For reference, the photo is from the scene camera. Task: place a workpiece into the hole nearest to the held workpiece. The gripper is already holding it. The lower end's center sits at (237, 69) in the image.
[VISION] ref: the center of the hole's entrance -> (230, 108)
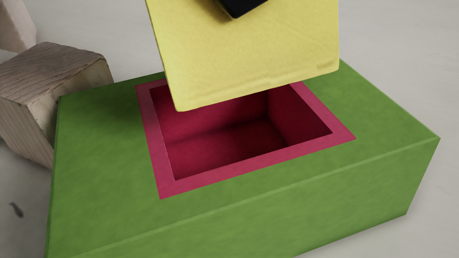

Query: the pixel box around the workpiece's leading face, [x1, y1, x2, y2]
[163, 41, 339, 114]
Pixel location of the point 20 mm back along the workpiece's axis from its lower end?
(229, 21)
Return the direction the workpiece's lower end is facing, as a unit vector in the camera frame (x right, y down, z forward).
[0.18, 0.87, 0.45]
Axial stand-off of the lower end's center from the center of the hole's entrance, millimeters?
11.6 mm
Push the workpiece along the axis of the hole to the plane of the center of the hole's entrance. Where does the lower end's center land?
(239, 92)
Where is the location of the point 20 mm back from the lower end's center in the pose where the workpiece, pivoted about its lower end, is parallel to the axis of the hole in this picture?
(234, 24)
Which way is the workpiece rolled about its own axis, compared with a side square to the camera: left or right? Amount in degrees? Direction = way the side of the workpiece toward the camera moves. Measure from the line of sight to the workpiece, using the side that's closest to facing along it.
Right, 13 degrees
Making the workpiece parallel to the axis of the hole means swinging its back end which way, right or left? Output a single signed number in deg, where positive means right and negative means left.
+5
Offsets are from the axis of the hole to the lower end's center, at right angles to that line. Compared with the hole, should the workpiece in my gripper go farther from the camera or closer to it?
It should go closer to the camera.
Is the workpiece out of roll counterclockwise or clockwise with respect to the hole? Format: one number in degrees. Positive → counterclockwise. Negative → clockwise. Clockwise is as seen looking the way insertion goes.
-2
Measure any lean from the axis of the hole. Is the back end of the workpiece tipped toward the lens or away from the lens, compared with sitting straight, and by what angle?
Away from the lens, 14°
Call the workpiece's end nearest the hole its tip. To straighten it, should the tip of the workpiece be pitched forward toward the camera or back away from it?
The tip should be pitched back away from the camera.
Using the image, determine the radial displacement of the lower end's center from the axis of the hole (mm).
12.0 mm
